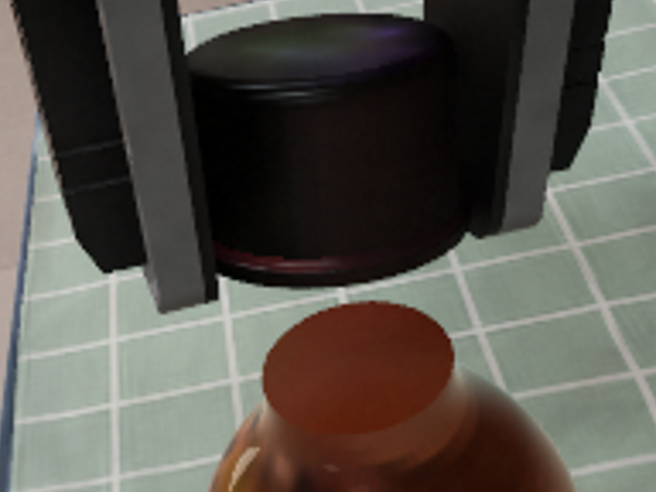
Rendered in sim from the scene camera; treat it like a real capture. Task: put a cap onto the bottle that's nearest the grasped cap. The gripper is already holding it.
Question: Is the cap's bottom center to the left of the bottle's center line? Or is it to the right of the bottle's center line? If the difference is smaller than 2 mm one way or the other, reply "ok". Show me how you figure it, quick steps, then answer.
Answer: Bottom at (328, 228), bottle at (356, 364)
Gap along the axis ≈ 22.1 mm
Pushed straight on, it lands at (353, 364)
Its miss has a component of 2.7 px to the left
Scale that way ≈ 7.42 px/mm
Offset = 2.7 / 7.42 = 0.4 mm
=> ok
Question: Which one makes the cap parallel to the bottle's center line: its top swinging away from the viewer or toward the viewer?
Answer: toward
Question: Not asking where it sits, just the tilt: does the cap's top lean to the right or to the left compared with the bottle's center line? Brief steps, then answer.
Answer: Bottom at (328, 228)
20 mm back along its center line: (314, 52)
If it were straight, that would be at (299, 70)
The difference has a component of 18.3 px to the right
At about 9.38 px/mm, that's 18.3 / 9.38 = 2.0 mm
Its top leans asin(2.0 / 20) = 6° that way, so its bottom points to the left
=> right
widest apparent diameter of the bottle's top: 194 px
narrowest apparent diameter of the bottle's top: 130 px
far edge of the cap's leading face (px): (317, 179)
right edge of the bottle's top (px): (453, 345)
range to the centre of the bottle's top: 14.5 cm
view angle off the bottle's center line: 48°
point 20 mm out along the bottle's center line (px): (334, 242)
